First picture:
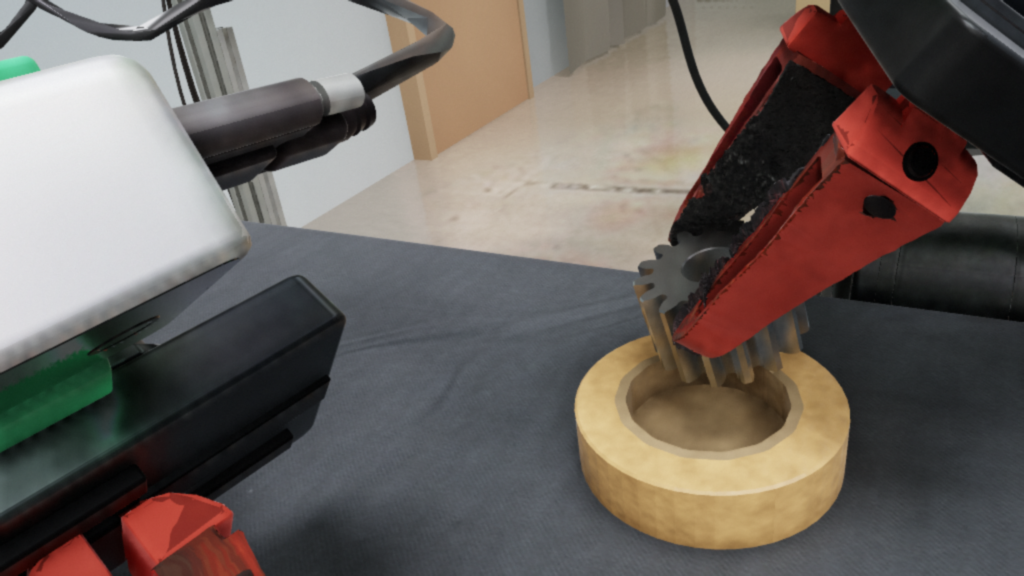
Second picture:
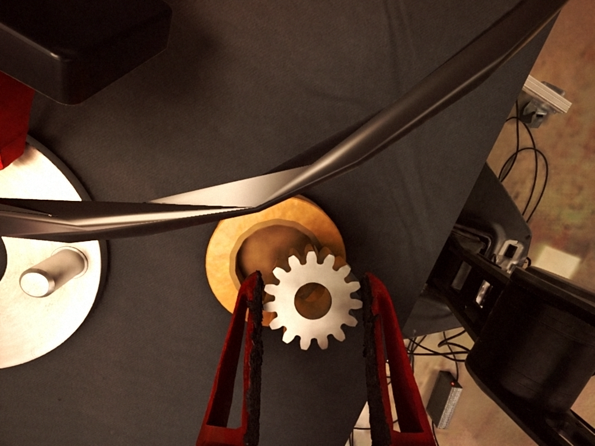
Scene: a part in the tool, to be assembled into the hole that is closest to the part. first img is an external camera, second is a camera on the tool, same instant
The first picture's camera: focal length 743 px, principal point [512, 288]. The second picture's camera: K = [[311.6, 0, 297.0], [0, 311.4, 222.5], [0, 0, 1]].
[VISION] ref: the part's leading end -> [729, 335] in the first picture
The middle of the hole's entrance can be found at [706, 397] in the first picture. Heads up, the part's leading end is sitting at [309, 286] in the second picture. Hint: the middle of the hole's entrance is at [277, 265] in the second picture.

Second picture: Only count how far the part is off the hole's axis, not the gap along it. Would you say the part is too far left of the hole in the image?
No
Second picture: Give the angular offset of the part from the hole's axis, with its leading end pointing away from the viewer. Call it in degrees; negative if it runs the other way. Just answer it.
+14
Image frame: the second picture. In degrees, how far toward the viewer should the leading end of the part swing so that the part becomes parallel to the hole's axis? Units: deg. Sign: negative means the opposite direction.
+14
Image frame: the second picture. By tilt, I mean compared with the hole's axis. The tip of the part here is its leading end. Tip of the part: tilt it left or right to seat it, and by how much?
Left by 3°
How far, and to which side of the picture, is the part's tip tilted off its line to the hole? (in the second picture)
3° to the right
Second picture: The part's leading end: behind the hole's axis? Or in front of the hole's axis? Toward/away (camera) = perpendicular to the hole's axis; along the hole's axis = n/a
Behind
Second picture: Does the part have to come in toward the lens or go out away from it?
in
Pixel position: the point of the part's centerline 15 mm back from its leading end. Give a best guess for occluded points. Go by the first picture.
[718, 294]
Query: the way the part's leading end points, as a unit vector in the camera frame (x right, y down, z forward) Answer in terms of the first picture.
[0.35, 0.78, 0.51]
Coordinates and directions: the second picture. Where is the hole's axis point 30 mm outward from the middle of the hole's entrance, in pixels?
[281, 292]
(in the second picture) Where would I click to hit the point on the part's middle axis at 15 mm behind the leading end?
[311, 294]
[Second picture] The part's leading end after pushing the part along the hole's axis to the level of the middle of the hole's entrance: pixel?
[307, 277]
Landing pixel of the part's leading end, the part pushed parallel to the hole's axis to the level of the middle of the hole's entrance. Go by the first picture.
[729, 364]
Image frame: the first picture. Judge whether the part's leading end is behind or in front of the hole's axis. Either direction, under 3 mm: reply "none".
Behind
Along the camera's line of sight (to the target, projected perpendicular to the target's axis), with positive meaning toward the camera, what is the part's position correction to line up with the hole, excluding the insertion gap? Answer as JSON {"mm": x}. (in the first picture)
{"mm": 16.0}
